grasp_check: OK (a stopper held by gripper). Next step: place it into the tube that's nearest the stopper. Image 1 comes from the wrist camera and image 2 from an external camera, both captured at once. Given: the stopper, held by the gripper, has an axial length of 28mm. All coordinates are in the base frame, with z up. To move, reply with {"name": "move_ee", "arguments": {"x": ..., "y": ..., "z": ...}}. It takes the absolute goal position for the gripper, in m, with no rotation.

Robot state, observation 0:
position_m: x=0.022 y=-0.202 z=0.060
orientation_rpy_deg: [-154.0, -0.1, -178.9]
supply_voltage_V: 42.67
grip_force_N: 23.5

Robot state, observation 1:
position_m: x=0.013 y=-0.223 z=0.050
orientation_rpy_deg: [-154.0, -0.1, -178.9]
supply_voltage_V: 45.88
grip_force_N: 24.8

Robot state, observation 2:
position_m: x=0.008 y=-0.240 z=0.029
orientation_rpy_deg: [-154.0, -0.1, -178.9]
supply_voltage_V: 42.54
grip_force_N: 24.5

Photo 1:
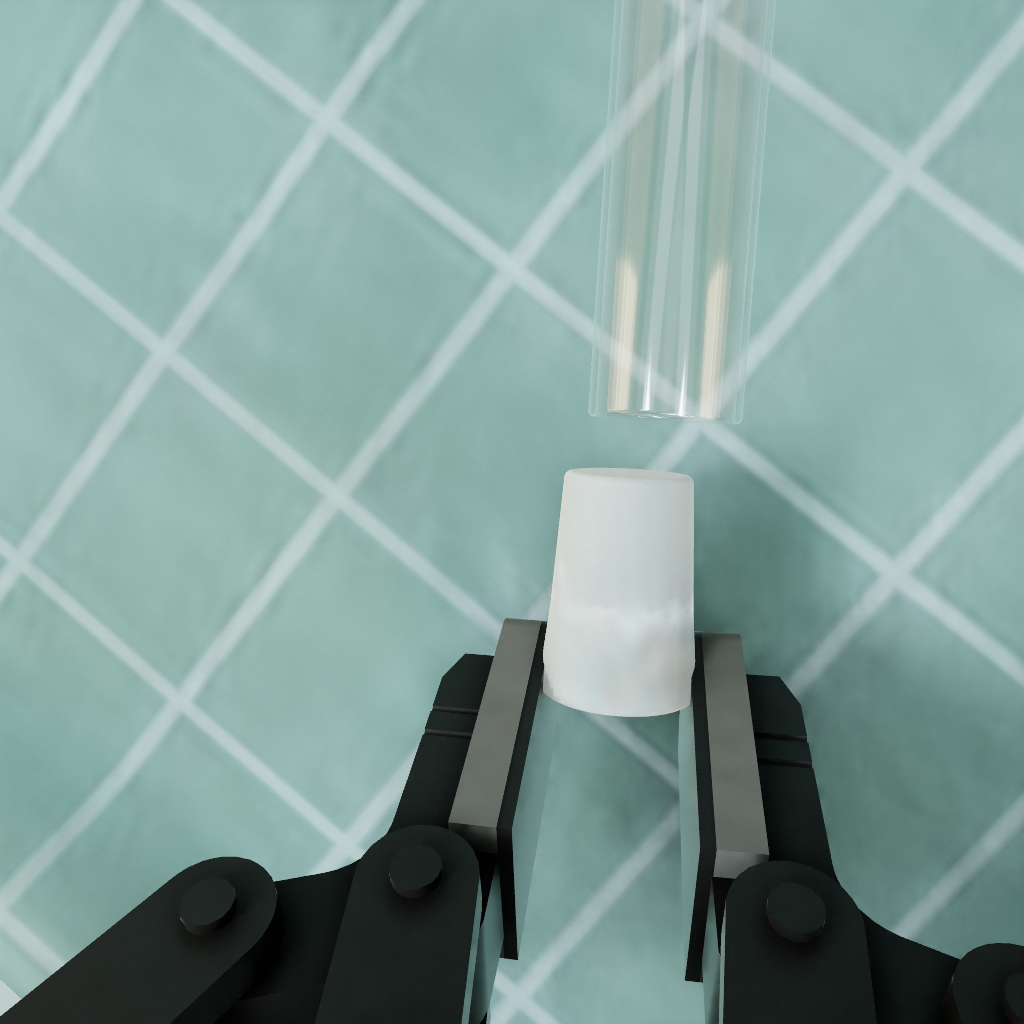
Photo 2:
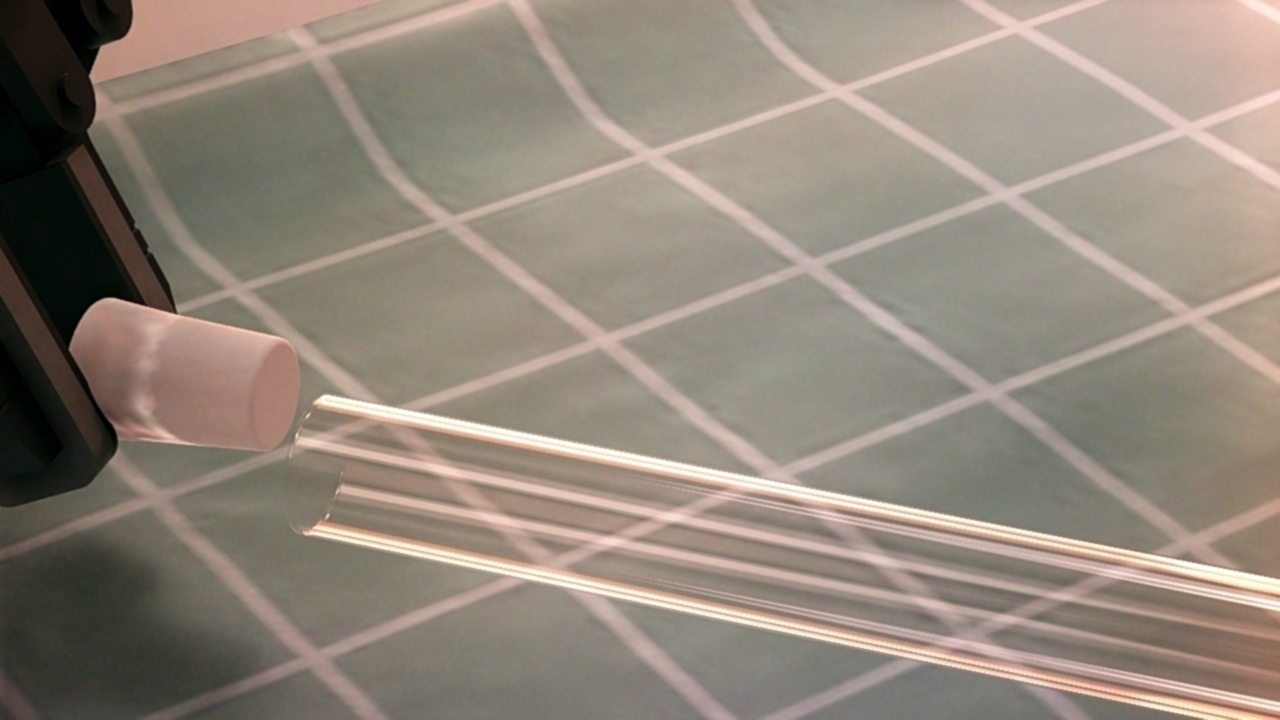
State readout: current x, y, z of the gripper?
x=0.008 y=-0.240 z=0.029
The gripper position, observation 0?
x=0.022 y=-0.202 z=0.060
